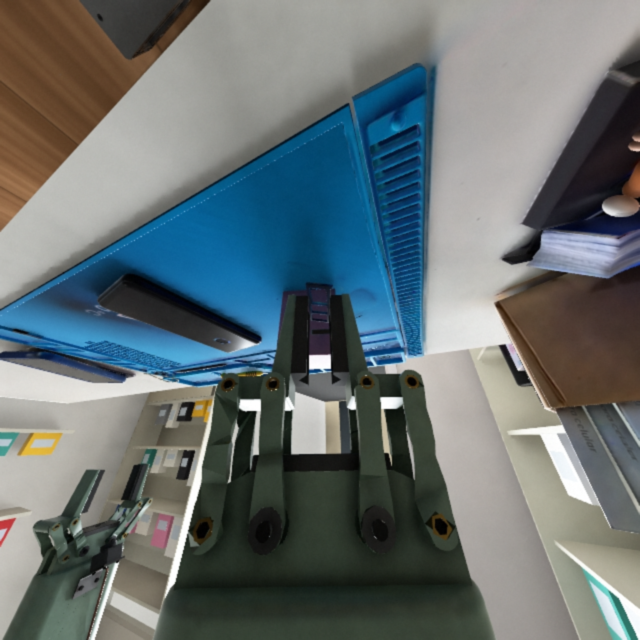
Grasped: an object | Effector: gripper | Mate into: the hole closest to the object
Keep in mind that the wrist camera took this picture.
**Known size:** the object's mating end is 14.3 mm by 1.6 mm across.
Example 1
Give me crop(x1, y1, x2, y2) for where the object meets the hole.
crop(280, 270, 380, 370)
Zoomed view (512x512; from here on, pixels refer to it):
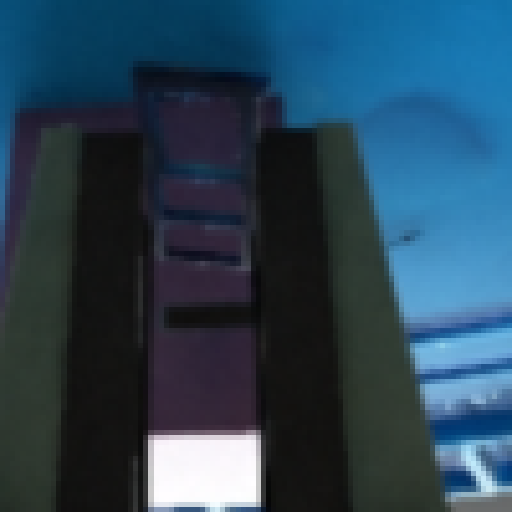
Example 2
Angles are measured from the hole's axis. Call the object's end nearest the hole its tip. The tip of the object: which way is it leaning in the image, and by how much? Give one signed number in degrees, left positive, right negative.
3°
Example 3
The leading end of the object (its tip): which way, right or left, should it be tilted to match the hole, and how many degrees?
Right, 3°
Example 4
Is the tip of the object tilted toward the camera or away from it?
toward
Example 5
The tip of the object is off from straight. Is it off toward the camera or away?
toward
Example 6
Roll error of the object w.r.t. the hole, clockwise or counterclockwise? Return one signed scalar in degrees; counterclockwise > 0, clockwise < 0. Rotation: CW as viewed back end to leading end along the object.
-9
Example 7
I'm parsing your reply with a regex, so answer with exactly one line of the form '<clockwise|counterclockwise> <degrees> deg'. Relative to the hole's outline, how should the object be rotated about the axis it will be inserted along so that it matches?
counterclockwise 9 deg
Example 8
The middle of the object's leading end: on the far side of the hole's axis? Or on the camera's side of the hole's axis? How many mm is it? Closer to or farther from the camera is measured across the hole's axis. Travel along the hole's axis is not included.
Camera's side, 6.9 mm
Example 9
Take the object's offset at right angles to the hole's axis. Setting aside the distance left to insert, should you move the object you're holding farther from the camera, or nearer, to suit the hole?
Farther
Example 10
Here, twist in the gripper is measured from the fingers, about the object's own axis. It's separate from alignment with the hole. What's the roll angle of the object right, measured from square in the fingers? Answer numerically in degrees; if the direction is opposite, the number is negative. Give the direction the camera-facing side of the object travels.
-10
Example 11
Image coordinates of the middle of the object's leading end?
[204, 260]
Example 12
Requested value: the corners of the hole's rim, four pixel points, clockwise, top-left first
[165, 306], [265, 302], [266, 325], [165, 329]
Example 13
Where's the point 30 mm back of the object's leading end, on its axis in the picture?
[193, 118]
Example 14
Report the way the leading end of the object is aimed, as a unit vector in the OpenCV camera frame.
[0.04, 0.56, 0.83]
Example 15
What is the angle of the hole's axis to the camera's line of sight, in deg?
27 degrees
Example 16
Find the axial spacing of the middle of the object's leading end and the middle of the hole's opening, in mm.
30.8 mm
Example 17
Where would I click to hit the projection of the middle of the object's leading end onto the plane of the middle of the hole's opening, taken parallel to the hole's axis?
[221, 352]
